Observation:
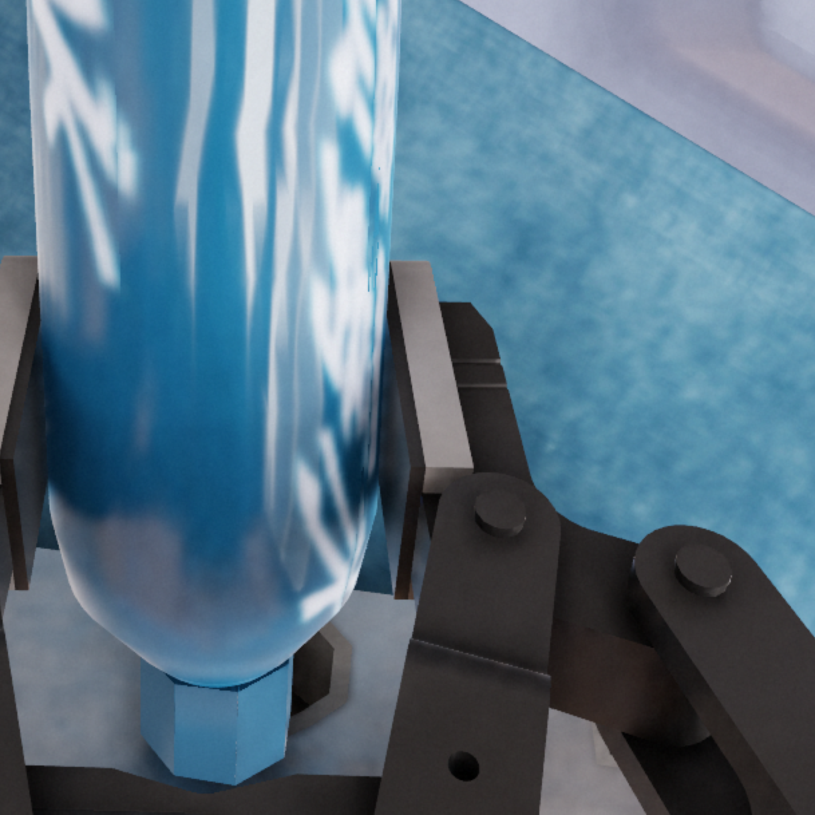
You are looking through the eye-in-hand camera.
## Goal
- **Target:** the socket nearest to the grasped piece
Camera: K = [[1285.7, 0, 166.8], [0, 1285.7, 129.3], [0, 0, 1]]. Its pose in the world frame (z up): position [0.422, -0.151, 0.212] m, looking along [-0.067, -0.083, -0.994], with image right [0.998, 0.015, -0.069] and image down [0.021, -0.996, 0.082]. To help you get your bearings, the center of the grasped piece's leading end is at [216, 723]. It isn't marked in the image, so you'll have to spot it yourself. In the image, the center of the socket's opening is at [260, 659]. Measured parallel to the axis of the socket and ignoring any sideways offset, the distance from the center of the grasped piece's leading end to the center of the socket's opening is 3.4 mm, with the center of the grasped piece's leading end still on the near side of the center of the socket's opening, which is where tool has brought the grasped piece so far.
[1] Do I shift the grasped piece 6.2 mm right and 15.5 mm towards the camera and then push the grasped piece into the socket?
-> No. That move goes the wrong way. Tilt the grasped piece's rear end 3° towards the camera, pivoting on its leading end. Shift the grasped piece 6.2 mm right and 15.5 mm away from the camera. Then guide it straight in.

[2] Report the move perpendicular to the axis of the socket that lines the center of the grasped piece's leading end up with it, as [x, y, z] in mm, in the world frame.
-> [6.1, 4.9, -14.7]

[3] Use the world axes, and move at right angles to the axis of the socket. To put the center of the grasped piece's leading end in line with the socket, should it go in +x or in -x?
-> +x

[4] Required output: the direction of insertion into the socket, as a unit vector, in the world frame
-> [0.00, -0.95, -0.32]

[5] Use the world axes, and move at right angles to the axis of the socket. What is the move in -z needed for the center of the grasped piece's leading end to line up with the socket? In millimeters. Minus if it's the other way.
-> 14.7

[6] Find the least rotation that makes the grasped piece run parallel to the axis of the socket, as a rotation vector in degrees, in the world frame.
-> [3, 0, 0]

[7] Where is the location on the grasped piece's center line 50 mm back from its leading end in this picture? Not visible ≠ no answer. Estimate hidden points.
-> [216, 419]

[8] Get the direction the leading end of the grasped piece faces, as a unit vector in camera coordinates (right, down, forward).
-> [0.01, 0.94, 0.35]

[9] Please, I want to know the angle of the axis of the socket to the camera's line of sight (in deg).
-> 45°

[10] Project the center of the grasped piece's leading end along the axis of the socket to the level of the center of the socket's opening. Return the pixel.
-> [216, 741]
